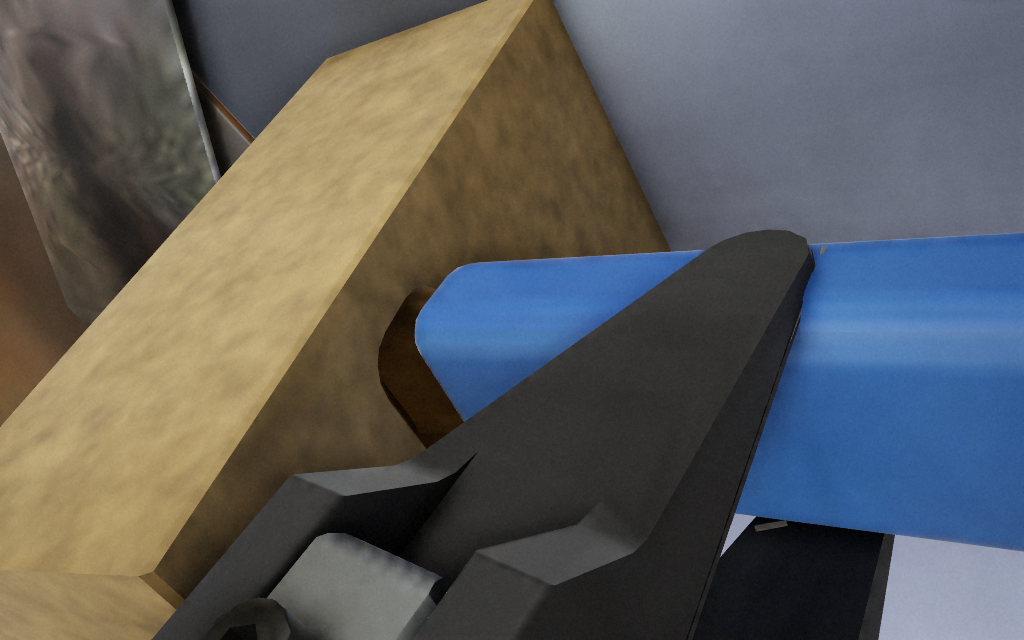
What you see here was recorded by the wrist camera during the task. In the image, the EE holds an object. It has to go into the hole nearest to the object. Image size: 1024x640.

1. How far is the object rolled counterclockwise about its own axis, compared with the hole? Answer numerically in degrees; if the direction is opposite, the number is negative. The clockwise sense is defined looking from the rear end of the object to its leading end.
-2

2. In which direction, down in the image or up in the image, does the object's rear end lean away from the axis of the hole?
down

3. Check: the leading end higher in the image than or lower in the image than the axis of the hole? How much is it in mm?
higher, 2.8 mm

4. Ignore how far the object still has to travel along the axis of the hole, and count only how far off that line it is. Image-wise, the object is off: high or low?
High

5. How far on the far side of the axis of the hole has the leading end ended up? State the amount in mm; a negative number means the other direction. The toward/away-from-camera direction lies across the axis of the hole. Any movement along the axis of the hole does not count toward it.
0.1

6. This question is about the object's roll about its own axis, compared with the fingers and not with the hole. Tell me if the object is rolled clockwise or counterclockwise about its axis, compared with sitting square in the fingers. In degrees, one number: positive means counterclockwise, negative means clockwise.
-3

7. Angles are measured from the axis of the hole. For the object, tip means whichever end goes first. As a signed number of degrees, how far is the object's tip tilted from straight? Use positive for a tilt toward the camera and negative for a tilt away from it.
-6°

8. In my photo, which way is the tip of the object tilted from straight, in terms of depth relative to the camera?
Away from the camera

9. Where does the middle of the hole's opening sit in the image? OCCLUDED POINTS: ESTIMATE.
(460, 406)

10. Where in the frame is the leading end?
(472, 377)

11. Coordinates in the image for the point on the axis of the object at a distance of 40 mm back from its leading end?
(895, 396)

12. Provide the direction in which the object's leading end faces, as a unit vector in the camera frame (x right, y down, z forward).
[-0.78, 0.00, 0.63]

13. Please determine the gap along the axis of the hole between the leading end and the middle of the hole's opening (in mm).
1.6 mm

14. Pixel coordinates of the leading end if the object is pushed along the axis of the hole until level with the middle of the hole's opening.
(459, 378)

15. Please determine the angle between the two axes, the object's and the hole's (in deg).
9 deg
